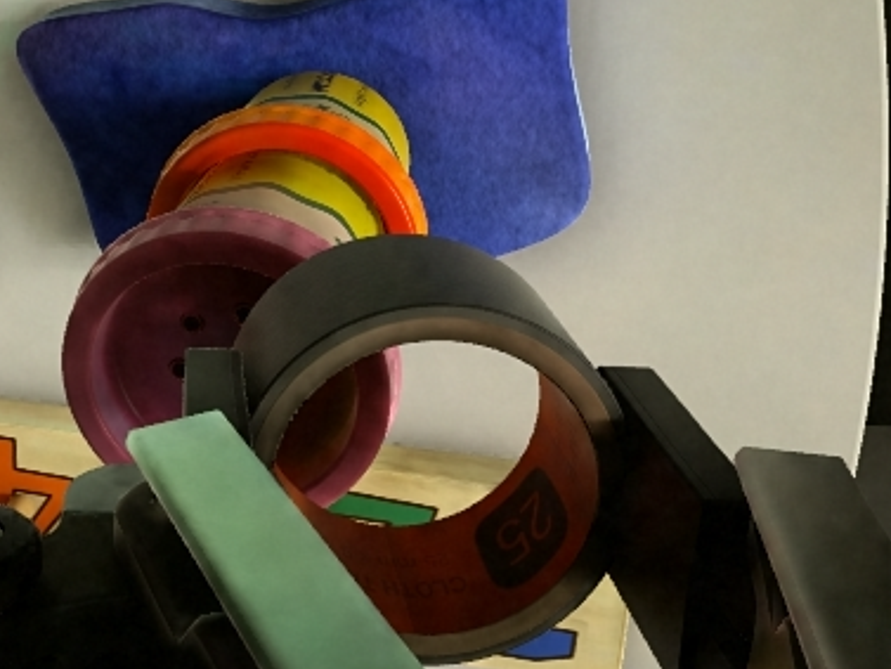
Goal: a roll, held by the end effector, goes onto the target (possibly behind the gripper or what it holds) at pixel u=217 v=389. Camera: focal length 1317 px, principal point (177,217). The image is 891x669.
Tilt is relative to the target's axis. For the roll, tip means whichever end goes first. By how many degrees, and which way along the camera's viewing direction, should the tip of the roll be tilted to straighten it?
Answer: 10° toward the camera
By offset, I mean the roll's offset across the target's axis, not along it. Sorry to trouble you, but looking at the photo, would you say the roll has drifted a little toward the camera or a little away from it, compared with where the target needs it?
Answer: toward
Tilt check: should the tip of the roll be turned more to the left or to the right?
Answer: right
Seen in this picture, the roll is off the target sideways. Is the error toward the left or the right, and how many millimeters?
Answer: Toward the right, 24.0 mm
